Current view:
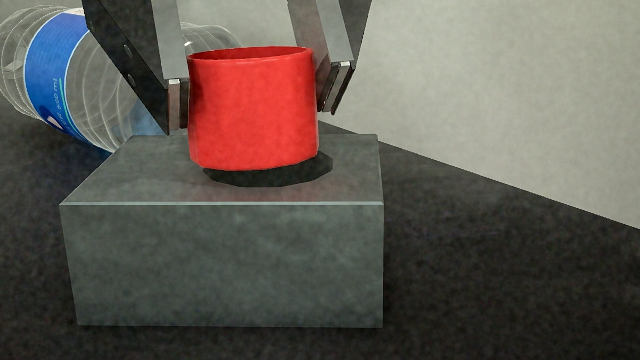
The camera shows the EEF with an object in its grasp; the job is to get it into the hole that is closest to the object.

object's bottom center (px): (255, 155)
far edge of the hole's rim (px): (267, 145)
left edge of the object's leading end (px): (190, 160)
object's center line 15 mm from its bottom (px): (251, 102)
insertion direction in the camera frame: [0.02, 0.94, 0.34]
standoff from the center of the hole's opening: 3.2 mm
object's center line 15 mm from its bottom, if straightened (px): (252, 103)
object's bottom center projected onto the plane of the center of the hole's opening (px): (256, 166)

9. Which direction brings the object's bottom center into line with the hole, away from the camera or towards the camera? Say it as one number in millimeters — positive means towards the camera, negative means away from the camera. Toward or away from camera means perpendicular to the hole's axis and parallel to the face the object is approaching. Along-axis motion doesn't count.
-1.0

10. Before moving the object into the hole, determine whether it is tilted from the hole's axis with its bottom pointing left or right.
right

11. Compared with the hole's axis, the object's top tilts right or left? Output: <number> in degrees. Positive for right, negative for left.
-1.5

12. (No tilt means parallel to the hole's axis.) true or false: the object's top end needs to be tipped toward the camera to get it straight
true

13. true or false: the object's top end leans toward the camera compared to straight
false
